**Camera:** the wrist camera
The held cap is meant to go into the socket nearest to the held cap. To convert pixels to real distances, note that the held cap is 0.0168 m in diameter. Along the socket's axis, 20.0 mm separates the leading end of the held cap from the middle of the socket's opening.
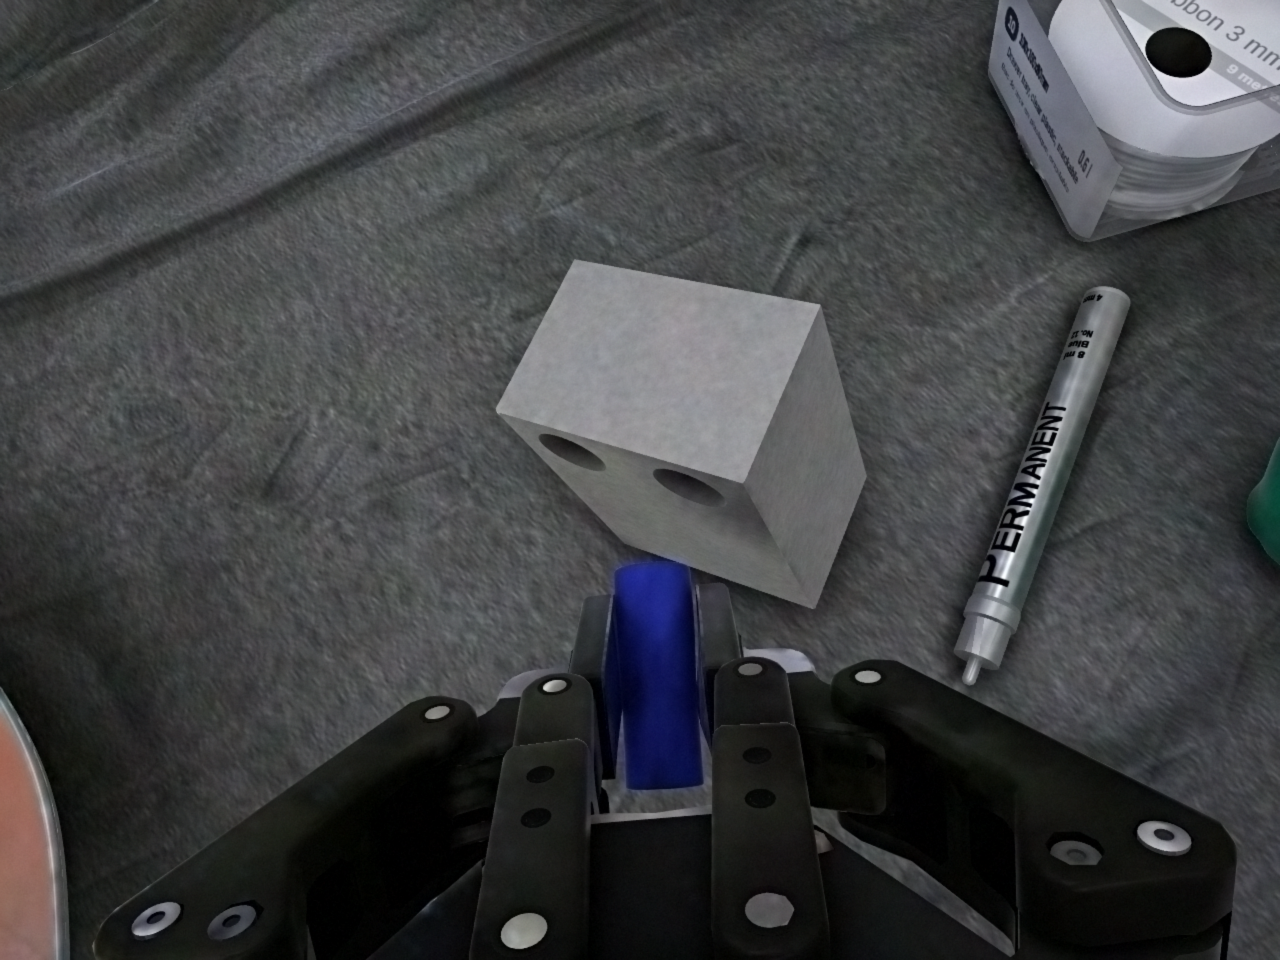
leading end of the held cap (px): (651, 568)
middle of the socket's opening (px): (689, 488)
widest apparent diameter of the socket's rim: 80 px
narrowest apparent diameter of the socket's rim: 22 px
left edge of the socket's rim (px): (652, 472)
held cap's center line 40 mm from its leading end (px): (663, 760)
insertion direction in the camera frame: [0.41, -0.87, 0.26]
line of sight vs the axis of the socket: 74°
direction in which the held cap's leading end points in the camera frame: [-0.06, -0.96, 0.27]
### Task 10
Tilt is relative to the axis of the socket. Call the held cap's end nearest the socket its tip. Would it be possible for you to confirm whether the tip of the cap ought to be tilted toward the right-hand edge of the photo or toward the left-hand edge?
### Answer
It ought to be tilted toward the right-hand edge.
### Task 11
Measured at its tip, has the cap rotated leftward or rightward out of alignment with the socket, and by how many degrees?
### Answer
Leftward, 27°
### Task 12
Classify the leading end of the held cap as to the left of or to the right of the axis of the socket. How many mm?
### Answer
0 mm
